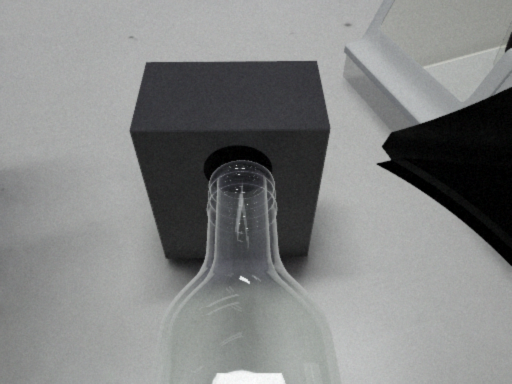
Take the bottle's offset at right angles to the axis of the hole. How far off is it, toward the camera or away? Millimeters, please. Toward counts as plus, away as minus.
-5 mm
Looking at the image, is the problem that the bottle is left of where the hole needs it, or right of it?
It's right of it.
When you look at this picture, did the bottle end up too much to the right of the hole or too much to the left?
right
